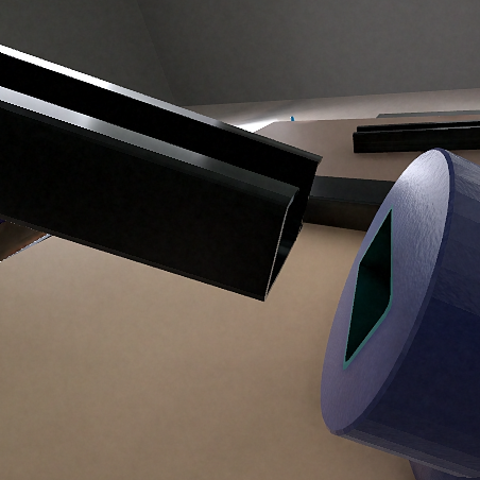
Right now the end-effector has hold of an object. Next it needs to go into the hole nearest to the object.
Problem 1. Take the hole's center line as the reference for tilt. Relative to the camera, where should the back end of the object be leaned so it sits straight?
Toward the camera

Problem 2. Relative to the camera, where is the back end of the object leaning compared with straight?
Away from the camera

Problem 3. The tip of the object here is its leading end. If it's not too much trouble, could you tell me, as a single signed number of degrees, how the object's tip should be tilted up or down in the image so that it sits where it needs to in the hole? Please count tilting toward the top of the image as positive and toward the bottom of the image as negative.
-4°

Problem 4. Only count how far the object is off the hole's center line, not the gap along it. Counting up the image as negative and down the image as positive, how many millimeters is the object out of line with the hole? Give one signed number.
-7.0 mm

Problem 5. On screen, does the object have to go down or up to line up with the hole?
Down

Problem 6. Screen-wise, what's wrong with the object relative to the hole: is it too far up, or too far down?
It's too far up on the screen.

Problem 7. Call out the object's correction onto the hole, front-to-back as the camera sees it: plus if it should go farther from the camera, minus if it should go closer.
+7.7 mm

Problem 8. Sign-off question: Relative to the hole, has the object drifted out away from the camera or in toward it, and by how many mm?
In toward the camera, 7.7 mm

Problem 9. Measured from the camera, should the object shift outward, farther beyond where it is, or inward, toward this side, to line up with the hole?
Outward
